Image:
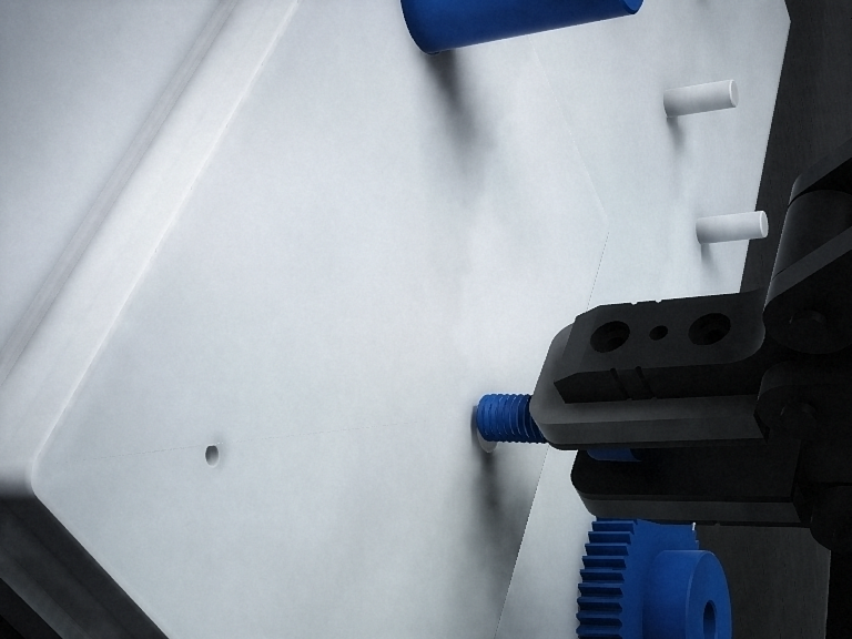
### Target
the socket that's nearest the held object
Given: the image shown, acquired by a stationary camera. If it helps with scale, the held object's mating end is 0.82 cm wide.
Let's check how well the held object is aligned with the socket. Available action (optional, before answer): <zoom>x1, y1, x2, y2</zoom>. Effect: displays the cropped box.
<zoom>430, 370, 550, 490</zoom>
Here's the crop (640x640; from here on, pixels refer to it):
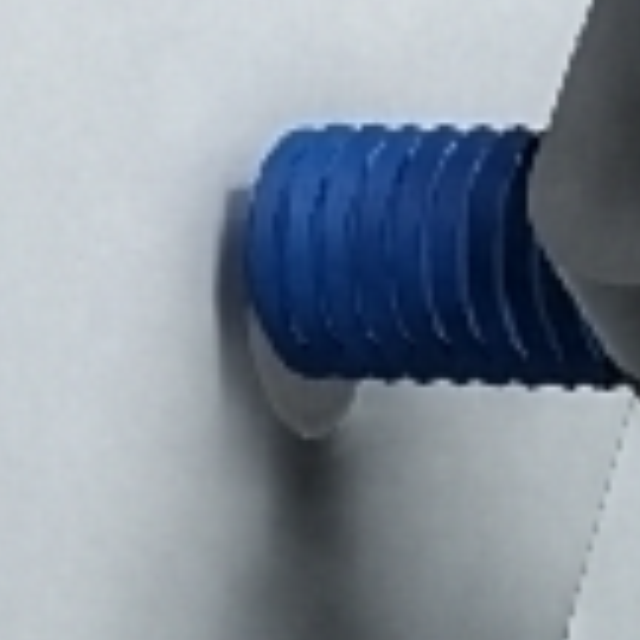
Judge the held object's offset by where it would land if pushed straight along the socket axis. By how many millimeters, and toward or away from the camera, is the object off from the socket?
3.5 mm toward the camera.
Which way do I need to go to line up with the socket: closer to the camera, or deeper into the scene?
Deeper into the scene.
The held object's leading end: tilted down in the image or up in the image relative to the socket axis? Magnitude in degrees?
up, 3.9 deg
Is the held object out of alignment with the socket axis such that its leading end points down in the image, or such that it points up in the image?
up
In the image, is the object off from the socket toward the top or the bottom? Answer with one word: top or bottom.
top
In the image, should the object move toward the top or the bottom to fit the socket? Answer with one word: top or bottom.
bottom
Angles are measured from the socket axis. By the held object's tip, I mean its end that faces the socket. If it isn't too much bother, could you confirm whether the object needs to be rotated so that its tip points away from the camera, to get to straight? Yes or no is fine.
No
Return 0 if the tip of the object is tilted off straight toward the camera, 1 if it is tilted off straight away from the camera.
1
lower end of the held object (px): (307, 250)
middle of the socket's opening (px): (311, 295)
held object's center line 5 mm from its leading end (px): (445, 254)
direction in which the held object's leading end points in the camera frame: [-0.86, 0.01, 0.52]
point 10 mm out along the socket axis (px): (592, 282)
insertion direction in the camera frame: [-0.88, 0.08, 0.47]
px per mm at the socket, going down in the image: 30.7
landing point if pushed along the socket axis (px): (261, 253)
